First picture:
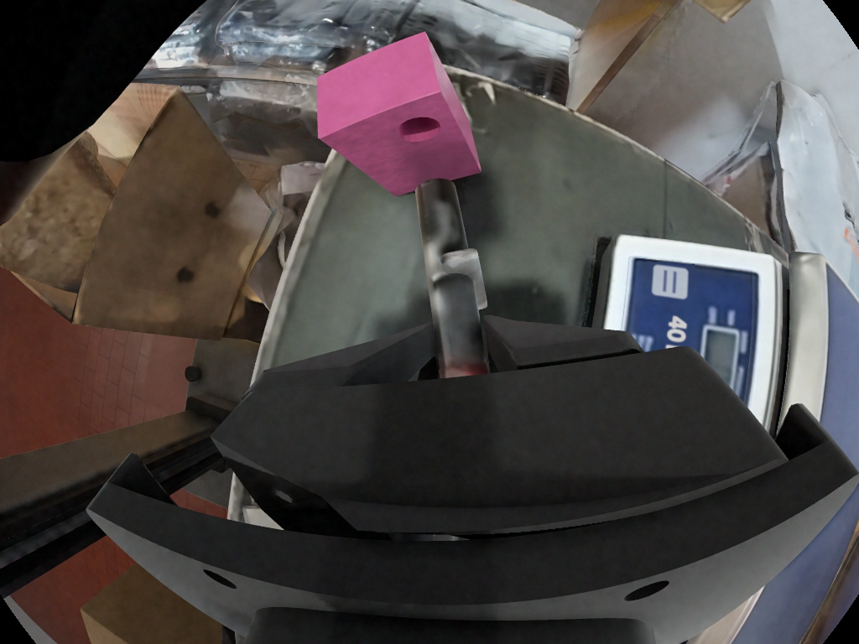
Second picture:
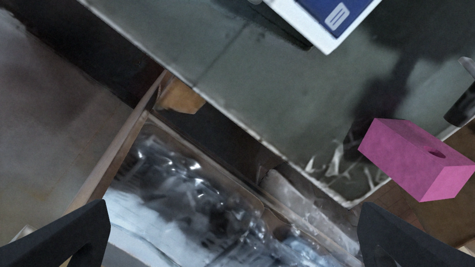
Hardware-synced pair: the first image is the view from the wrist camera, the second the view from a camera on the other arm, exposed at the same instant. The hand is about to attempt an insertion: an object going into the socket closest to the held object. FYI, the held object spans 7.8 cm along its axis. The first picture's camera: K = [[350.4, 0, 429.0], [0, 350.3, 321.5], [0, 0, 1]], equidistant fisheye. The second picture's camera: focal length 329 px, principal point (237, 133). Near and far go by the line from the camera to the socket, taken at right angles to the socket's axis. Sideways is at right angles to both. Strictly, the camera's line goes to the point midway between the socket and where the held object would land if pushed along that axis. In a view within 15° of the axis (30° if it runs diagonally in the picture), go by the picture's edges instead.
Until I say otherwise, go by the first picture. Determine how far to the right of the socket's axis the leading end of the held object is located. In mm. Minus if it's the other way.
+2.1
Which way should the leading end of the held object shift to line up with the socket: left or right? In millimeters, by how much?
2.1 mm left
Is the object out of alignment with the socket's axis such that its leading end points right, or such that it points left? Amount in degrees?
1° right
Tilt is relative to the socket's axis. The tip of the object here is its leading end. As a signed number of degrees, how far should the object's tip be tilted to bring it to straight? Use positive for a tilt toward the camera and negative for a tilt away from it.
+10°
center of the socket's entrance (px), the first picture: (418, 129)
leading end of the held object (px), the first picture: (435, 189)
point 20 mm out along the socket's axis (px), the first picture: (426, 168)
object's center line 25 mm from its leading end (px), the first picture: (444, 244)
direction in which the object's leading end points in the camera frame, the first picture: [-0.13, -0.96, 0.24]
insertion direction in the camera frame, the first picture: [-0.15, -0.99, 0.06]
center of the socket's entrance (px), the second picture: (434, 151)
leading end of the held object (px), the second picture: (452, 121)
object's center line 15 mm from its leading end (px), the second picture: (465, 107)
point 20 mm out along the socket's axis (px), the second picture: (447, 132)
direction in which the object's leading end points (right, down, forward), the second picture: [-0.31, 0.74, 0.60]
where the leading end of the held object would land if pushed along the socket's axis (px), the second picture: (432, 151)
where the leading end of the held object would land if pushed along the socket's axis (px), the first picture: (423, 129)
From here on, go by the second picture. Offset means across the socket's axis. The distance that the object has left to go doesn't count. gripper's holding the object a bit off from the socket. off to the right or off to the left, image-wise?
to the left
